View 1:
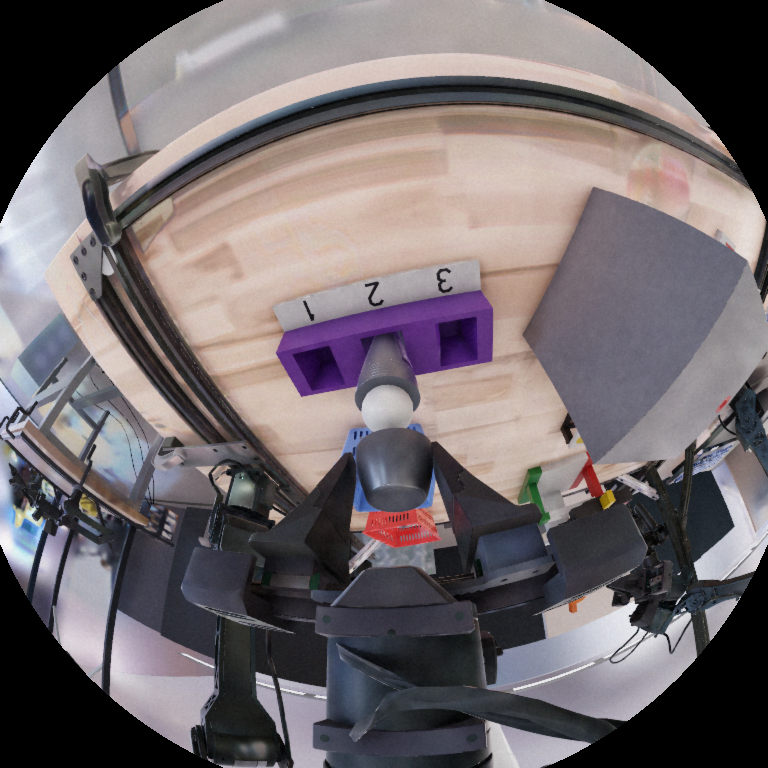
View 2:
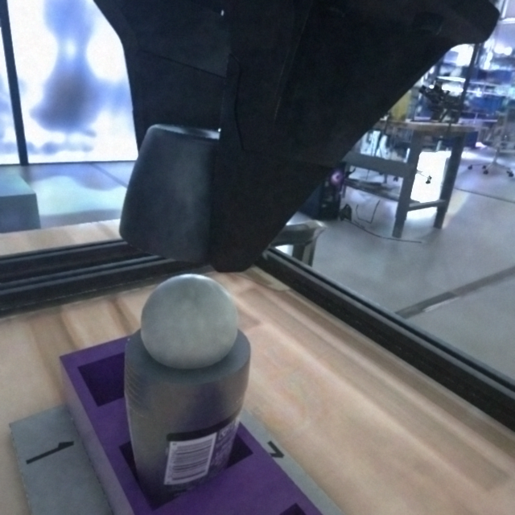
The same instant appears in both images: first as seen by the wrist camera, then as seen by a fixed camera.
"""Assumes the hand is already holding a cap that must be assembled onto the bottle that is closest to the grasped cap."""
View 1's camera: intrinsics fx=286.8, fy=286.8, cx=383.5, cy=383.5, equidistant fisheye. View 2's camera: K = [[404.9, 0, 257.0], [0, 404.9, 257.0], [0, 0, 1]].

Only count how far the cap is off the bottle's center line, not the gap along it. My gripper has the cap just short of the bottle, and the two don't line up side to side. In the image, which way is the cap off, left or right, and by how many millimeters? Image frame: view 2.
Right, 1.0 mm

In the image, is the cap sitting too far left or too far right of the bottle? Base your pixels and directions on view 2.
Right

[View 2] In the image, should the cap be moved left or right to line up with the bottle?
Left

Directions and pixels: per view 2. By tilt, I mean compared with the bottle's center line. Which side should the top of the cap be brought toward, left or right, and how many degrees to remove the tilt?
Left, 5°

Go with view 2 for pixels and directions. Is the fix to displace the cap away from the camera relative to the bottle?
Yes

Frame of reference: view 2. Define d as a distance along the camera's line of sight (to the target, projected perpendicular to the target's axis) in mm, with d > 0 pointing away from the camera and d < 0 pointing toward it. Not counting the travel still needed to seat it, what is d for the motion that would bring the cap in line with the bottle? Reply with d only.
2.8
